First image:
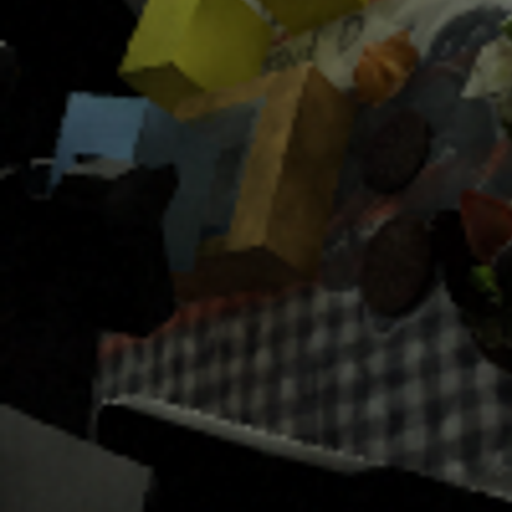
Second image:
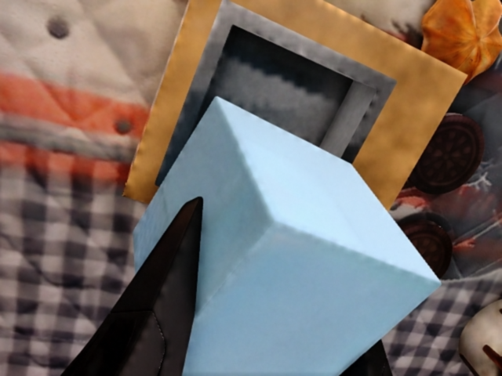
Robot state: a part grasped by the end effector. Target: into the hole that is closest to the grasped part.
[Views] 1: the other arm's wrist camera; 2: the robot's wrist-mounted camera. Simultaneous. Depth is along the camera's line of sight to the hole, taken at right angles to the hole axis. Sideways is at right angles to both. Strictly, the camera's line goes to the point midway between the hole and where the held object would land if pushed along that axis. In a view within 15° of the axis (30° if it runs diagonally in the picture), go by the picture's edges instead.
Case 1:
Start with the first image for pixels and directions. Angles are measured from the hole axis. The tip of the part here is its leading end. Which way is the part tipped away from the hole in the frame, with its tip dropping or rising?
rising

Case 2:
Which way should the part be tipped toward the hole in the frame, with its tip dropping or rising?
dropping

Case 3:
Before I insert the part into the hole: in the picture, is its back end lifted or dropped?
Dropped

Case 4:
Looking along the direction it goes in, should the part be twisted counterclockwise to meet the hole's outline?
Yes.

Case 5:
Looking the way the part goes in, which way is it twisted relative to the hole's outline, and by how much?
Clockwise, 7.6°

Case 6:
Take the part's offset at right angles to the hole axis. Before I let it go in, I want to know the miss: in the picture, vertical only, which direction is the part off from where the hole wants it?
Down

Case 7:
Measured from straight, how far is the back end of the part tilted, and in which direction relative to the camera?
14.1°, toward the camera

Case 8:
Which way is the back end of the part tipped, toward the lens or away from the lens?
Toward the lens
